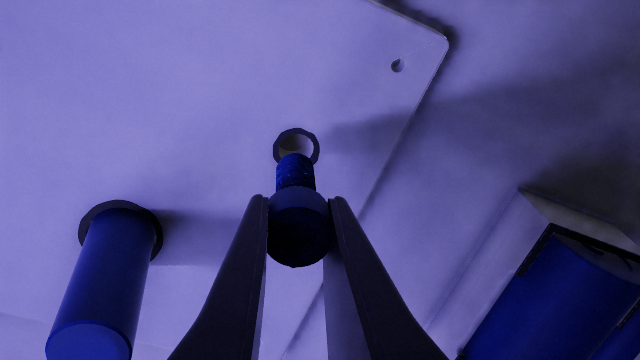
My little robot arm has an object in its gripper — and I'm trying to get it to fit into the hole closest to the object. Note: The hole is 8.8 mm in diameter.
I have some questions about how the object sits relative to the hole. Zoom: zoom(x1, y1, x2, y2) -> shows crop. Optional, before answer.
zoom(200, 70, 370, 240)
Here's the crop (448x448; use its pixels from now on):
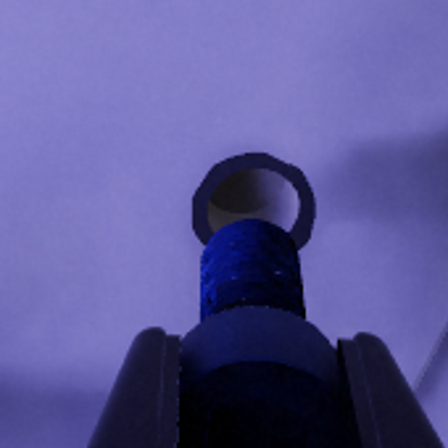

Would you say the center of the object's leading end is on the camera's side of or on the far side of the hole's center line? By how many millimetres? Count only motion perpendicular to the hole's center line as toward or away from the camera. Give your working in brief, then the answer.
Leading end at [250, 260], hole at [254, 211]
Gap along the axis ≈ 17.0 mm
Pushed straight in, it lands at [229, 180]
Its miss has a component of 37.1 px towards the camera
Scale that way ≈ 9.77 px/mm
Offset = 37.1 / 9.77 = 3.8 mm
Final answer: 3.8 mm to the camera's side

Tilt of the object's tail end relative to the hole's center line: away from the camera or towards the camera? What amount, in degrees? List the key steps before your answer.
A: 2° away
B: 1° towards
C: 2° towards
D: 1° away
Leading end at [250, 260]
20 mm back along its center line: [252, 382]
If it were straight, that would be at [282, 384]
The difference has a component of 8.7 px towards the camera
At about 12.0 px/mm, that's 8.7 / 12.0 = 0.7 mm
Its tail end leans asin(0.7 / 20) = 2° that way, so its leading end points away from the camera
Final answer: C

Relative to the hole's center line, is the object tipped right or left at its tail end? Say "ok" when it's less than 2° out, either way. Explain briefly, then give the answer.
Leading end at [250, 260]
20 mm back along its center line: [252, 382]
If it were straight, that would be at [282, 384]
The difference has a component of 29.0 px left
At about 14.09 px/mm, that's 29.0 / 14.09 = 2.1 mm
Its tail end leans asin(2.1 / 20) = 6° that way, so its leading end points right
Final answer: Left

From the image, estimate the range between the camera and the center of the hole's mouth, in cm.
14.2 cm

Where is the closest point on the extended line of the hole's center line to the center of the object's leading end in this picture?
[277, 295]
